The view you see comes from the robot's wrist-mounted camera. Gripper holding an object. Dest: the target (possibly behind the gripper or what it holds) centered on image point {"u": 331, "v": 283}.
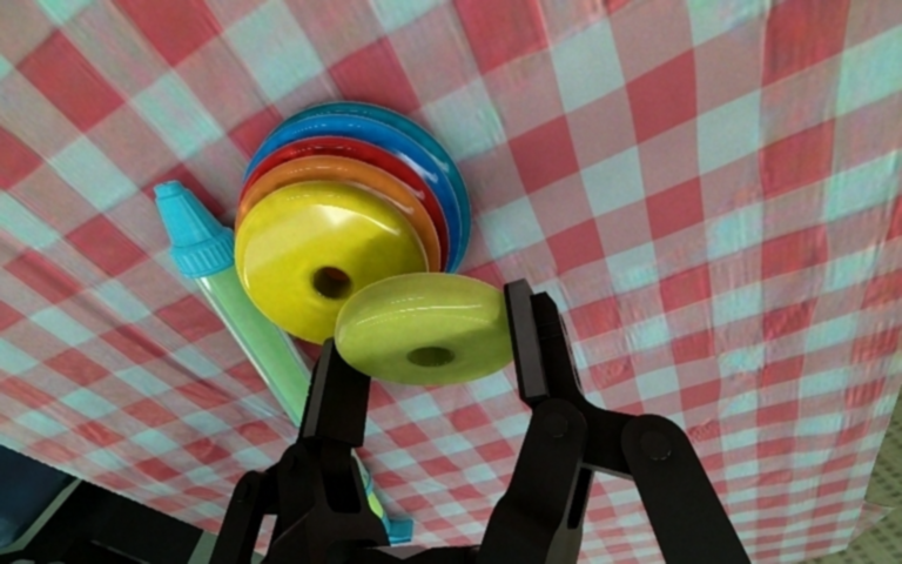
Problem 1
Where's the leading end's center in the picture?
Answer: (431, 321)
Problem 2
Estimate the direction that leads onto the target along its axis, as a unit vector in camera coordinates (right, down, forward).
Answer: [-0.02, -0.55, 0.83]
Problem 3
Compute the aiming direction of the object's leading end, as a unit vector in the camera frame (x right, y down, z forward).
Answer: [-0.03, -0.80, 0.60]
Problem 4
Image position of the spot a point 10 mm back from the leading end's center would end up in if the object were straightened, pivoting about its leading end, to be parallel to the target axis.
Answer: (430, 340)
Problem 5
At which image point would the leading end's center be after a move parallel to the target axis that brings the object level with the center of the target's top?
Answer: (432, 298)
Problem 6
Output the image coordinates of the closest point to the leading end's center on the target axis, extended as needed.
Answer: (320, 306)
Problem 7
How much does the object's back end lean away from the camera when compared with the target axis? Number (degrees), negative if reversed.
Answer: 18.8
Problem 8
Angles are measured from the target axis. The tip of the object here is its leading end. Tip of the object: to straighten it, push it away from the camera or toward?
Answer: Away
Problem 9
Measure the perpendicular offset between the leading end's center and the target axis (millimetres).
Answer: 40.5 mm
